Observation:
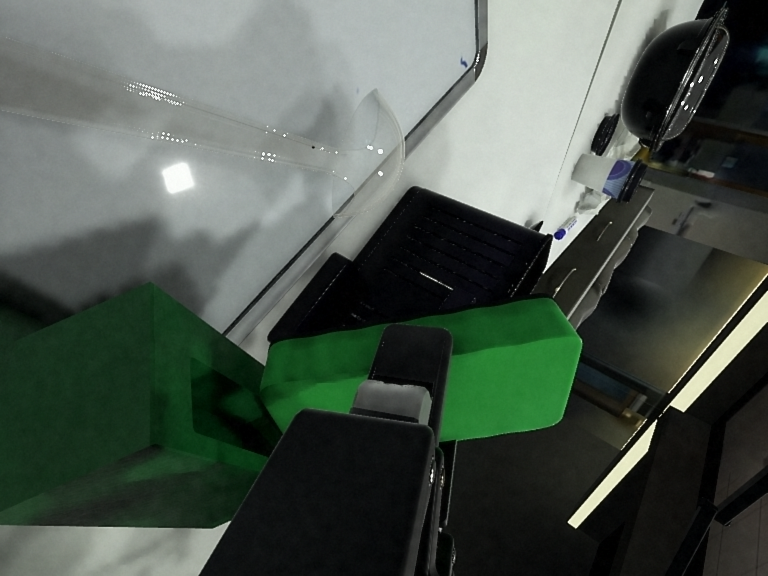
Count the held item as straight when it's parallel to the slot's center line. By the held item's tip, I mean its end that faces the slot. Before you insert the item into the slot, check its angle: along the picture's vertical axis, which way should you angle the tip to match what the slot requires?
Down

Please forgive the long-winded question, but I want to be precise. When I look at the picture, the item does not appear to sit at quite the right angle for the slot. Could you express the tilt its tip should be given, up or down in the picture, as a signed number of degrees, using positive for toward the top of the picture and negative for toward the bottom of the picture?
-14°

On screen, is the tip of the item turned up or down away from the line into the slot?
up

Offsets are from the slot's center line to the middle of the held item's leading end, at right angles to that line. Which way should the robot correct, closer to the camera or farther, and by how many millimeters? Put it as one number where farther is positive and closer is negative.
-19 mm

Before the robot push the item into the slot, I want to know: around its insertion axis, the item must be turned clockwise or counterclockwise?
Counterclockwise
